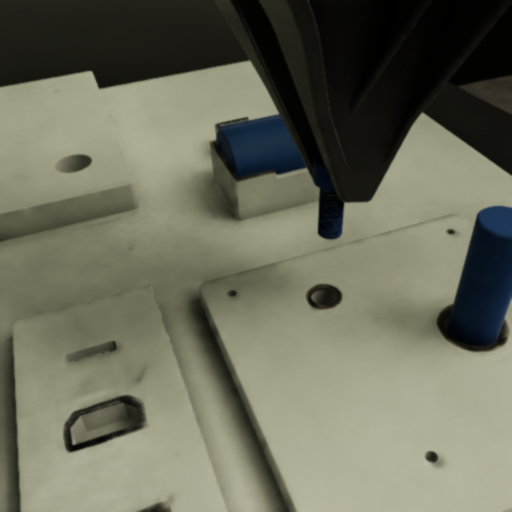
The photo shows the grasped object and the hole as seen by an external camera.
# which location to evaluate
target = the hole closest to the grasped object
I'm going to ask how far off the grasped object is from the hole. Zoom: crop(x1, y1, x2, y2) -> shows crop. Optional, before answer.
crop(220, 170, 410, 360)
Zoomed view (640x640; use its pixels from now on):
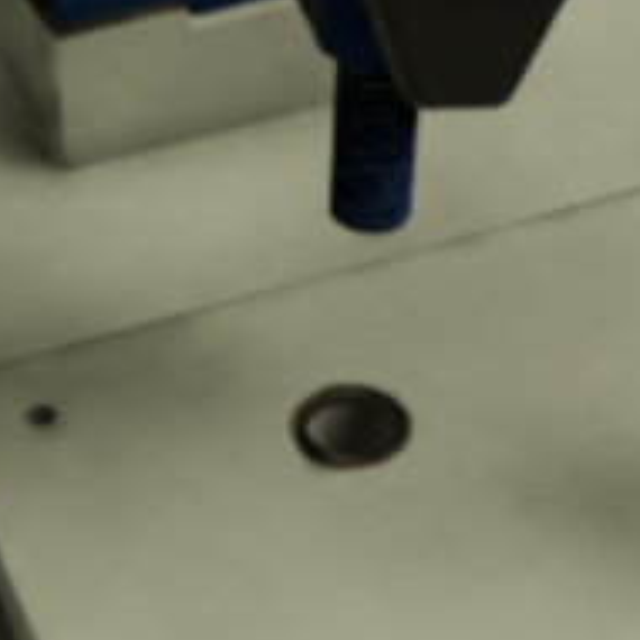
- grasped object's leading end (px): (369, 213)
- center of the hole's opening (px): (350, 426)
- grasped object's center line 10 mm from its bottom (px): (374, 127)
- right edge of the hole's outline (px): (393, 427)
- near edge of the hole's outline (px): (349, 456)
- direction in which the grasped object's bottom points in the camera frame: [0.03, 0.79, 0.61]
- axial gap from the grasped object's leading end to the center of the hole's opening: 23.2 mm
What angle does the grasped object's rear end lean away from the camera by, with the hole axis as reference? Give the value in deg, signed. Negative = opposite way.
1
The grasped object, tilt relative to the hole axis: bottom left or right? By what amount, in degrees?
left, 2 degrees
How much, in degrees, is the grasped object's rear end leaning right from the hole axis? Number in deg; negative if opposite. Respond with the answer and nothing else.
2
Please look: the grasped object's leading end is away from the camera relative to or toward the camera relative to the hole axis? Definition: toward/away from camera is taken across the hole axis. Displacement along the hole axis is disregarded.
away
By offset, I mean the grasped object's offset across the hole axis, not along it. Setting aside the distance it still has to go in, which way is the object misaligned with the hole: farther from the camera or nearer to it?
Farther
